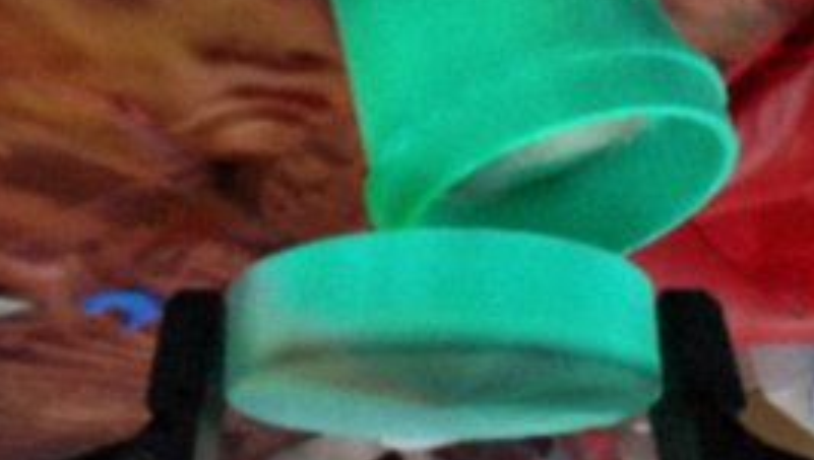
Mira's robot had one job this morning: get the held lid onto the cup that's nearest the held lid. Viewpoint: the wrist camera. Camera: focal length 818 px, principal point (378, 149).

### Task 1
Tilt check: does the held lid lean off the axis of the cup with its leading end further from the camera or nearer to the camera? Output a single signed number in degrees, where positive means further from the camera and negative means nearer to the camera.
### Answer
-1
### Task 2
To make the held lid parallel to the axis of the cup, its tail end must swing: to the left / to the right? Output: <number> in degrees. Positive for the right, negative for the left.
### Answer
14
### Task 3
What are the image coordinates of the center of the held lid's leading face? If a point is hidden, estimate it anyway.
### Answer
(437, 307)
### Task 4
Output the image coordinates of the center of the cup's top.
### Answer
(564, 214)
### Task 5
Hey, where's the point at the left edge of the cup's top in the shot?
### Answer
(396, 269)
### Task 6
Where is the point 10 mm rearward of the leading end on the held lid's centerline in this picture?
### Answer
(438, 371)
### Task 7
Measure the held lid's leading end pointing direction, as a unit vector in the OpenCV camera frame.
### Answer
[0.01, -0.88, 0.47]
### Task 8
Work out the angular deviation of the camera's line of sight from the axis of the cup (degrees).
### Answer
66
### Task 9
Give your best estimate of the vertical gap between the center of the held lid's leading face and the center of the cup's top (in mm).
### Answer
10.5
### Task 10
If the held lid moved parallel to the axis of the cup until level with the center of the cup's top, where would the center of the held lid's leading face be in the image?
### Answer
(420, 249)
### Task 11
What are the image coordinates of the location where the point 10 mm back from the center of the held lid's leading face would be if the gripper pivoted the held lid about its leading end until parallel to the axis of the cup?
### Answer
(454, 367)
